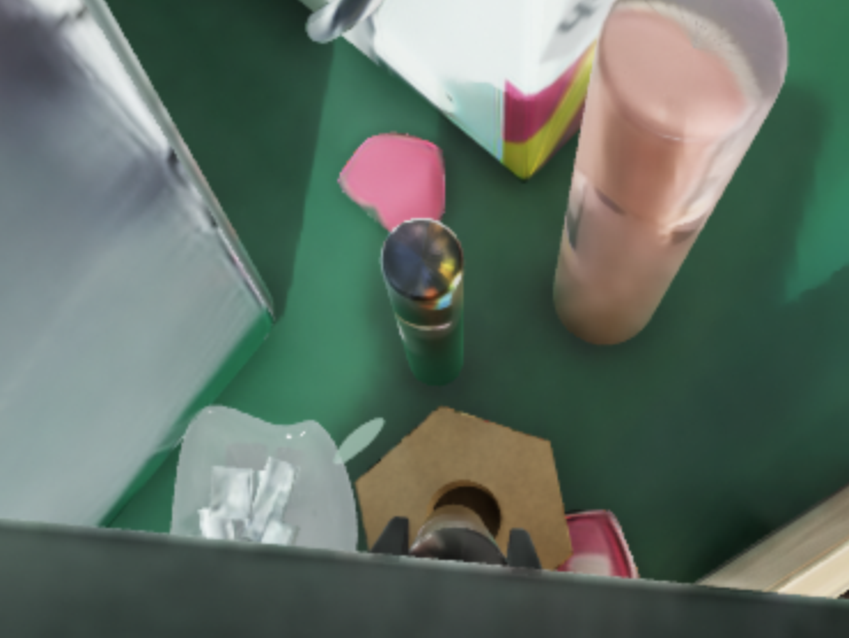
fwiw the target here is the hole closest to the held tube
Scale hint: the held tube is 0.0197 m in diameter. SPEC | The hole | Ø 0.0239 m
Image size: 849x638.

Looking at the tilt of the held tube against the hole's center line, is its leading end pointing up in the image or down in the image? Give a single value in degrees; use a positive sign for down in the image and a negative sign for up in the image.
-7.4

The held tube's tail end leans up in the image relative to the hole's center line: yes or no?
no

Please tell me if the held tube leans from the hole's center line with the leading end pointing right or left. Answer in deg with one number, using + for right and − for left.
-4.4

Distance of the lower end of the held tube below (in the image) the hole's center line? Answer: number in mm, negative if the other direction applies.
6.8

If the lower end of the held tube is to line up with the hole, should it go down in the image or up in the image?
up
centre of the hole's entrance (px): (463, 518)
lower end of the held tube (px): (453, 537)
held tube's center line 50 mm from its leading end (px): (454, 554)
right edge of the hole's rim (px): (501, 517)
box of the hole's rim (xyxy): [425, 480, 501, 555]
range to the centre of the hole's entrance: 25.5 cm

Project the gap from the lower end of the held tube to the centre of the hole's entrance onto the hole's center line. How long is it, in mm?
Can't tell exactly from nearly end-on: probably 6 to 32 mm. A side view would help.
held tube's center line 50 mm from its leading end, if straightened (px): (438, 527)
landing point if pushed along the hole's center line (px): (456, 539)
